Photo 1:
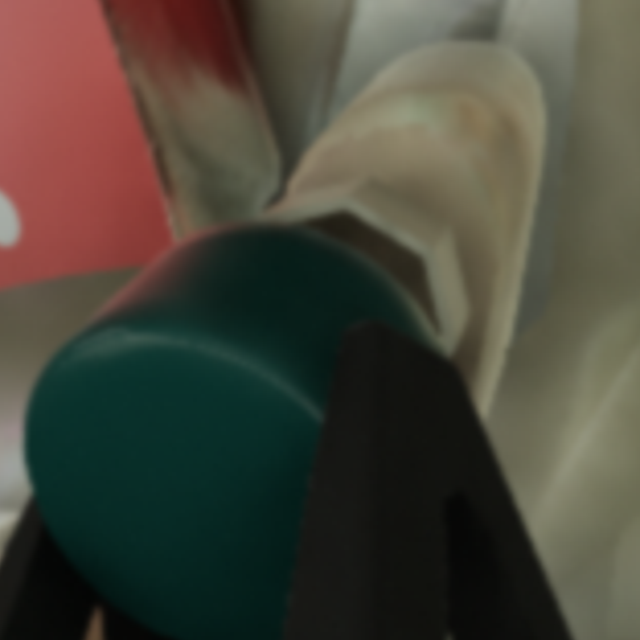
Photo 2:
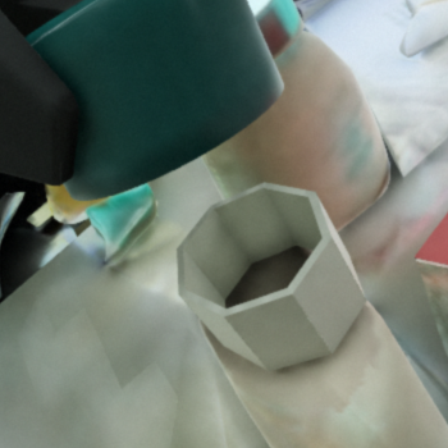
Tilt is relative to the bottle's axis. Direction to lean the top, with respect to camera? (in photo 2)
Toward the camera.
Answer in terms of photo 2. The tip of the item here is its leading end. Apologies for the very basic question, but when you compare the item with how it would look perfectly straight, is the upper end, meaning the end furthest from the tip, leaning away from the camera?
Yes
